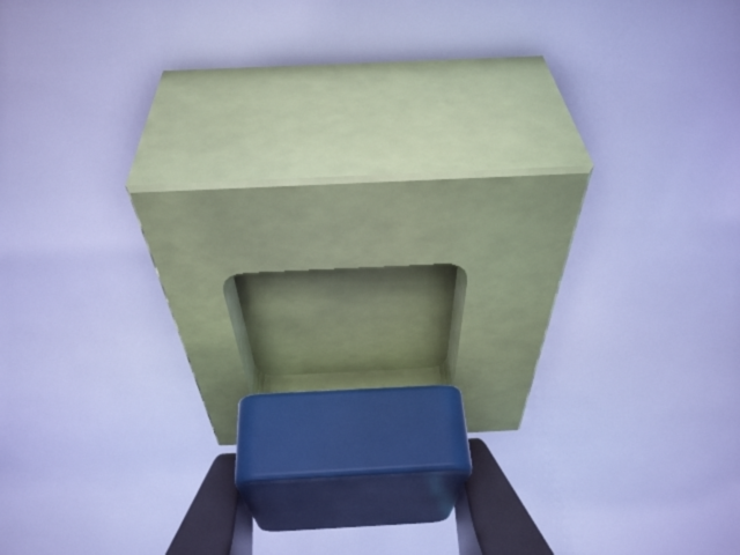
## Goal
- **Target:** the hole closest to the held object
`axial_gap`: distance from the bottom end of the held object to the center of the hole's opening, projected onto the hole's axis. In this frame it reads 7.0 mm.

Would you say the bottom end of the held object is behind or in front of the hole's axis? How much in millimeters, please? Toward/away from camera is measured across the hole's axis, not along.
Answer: Behind, 12 mm
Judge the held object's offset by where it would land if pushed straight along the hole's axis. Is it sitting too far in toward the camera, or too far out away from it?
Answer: Too far out away from it
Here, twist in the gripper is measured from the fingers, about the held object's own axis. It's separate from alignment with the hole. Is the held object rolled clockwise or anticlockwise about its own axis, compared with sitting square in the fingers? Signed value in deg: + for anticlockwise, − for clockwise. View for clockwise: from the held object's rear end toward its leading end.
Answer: -1
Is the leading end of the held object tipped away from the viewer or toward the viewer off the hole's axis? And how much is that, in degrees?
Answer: Toward, 11°
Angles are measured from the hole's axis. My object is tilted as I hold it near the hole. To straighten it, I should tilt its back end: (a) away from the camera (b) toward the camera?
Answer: b
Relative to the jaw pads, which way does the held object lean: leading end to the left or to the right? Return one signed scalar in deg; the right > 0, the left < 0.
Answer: 0
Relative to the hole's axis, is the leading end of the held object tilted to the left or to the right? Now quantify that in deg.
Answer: Left, 1°
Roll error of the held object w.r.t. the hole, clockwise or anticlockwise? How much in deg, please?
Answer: Clockwise, 1°
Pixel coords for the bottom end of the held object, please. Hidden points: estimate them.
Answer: (351, 427)
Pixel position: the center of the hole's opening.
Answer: (349, 345)
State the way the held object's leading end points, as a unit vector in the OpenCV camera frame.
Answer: [-0.06, -0.84, 0.54]
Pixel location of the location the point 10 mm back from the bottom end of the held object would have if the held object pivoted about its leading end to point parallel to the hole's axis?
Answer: (353, 486)
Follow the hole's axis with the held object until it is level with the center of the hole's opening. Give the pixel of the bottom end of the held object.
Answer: (349, 390)
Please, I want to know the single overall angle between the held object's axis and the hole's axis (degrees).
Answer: 11°
